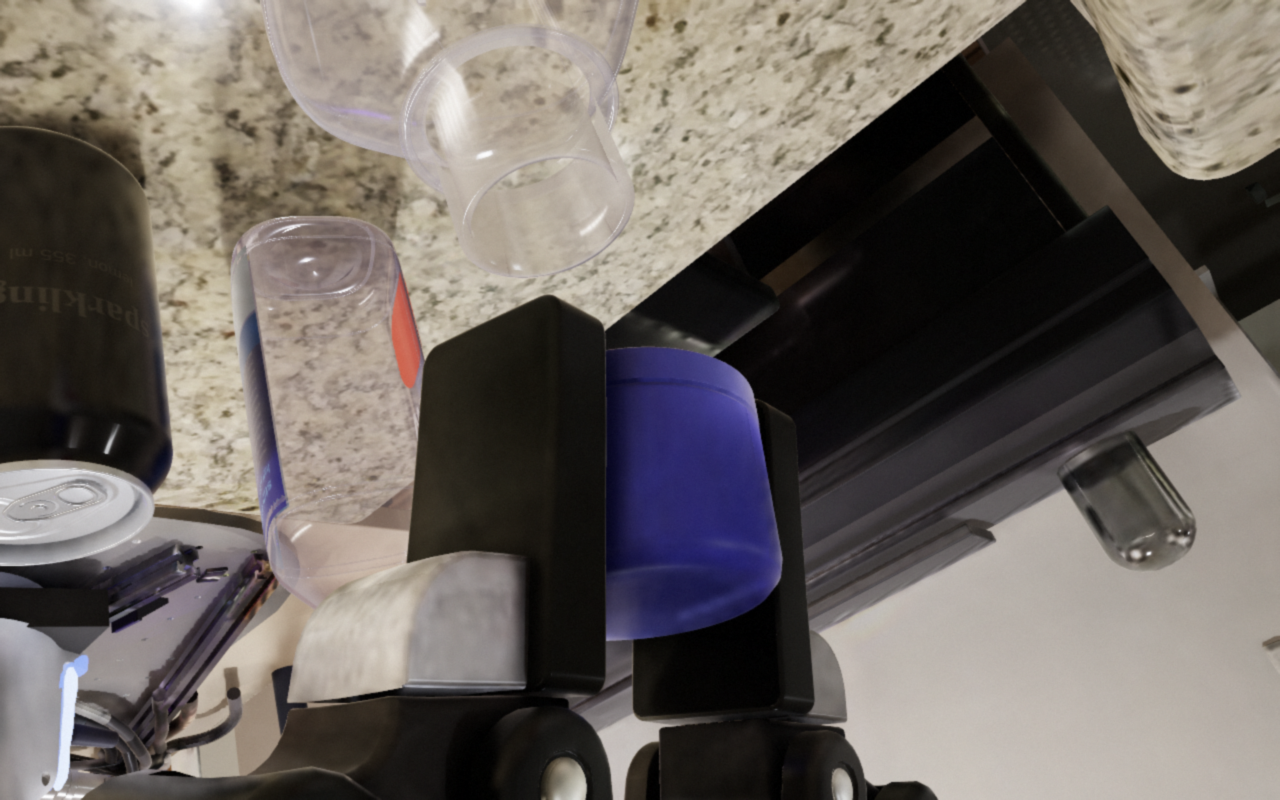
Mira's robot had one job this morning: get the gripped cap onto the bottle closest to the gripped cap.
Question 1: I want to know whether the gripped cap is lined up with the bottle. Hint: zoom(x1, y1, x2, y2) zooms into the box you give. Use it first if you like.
zoom(310, 140, 970, 800)
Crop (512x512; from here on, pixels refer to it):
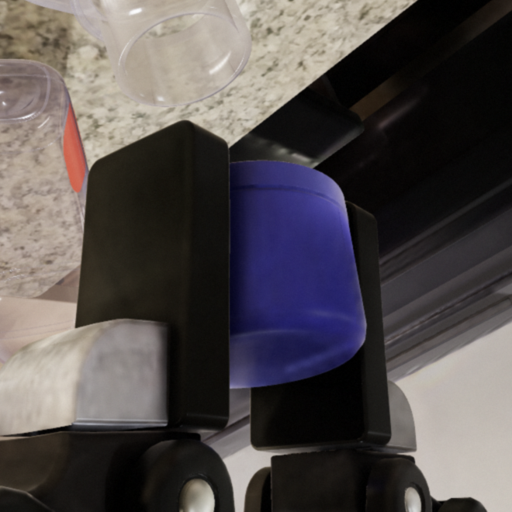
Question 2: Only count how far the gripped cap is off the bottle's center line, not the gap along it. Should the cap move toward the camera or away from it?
away
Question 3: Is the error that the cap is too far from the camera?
No
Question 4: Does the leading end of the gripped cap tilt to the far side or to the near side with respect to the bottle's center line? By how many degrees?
far side, 2°
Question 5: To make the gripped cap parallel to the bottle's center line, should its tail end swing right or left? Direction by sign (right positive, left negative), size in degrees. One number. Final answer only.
12
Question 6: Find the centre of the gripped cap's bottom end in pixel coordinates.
(245, 214)
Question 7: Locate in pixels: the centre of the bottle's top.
(184, 60)
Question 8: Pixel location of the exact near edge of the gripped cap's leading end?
(227, 162)
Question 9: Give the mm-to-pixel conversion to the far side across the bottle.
3.7
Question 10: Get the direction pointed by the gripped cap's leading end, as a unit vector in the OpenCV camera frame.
[-0.11, -0.86, 0.49]
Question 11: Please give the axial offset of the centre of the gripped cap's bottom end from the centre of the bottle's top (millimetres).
33.6 mm
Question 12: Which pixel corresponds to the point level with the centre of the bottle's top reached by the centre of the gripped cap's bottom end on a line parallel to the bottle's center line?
(185, 54)
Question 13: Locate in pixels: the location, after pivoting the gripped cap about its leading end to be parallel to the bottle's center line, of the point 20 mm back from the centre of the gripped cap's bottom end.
(289, 333)
